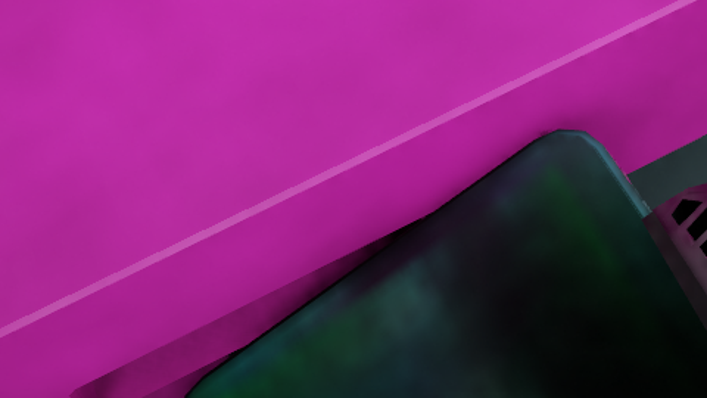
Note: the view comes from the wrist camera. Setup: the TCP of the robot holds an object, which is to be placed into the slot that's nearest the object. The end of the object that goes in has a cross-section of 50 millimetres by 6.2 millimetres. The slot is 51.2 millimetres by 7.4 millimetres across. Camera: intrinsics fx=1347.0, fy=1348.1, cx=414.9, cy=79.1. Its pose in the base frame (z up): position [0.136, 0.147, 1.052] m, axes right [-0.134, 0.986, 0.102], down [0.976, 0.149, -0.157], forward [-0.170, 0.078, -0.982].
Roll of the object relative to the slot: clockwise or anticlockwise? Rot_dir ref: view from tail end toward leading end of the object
anticlockwise

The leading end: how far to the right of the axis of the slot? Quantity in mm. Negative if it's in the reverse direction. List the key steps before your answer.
Leading end at (378, 269), slot at (326, 285)
Gap along the axis ≈ 0.5 mm
Pushed straight in, it lands at (376, 265)
Its miss has a component of 53.2 px to the right
Scale that way ≈ 10.34 px/mm
Offset = 53.2 / 10.34 = 5.1 mm
So: +5.1

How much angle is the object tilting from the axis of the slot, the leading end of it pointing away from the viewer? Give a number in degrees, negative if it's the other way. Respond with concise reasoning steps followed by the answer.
If it were straight, the object would be seen about 63° from end-on
It's seen about 55° from end-on
Its tail end leans 63 - 55 = 8° toward the viewer, so its leading end points away from the viewer
So: +8

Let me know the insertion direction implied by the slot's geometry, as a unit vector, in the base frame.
[-0.73, -0.49, -0.48]

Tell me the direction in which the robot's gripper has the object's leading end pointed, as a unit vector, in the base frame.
[-0.70, -0.42, -0.58]

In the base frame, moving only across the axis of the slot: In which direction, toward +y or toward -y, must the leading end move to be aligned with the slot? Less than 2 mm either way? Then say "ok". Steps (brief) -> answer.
Move to the right ≈ -5.1 mm, along [-0.59, 0.81, 0.06]
Move away from the viewer ≈ -1.4 mm, along [0.36, 0.32, -0.88]
y: -5.1 × 0.81 + -1.4 × 0.32 = -4.6 mm
So: -y

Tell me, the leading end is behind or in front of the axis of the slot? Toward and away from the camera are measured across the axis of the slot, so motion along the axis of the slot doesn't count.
behind

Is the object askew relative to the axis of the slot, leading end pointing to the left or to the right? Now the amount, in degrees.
right, 2°
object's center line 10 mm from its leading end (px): (417, 350)
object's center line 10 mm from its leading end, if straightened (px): (423, 354)
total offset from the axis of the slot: 5.3 mm
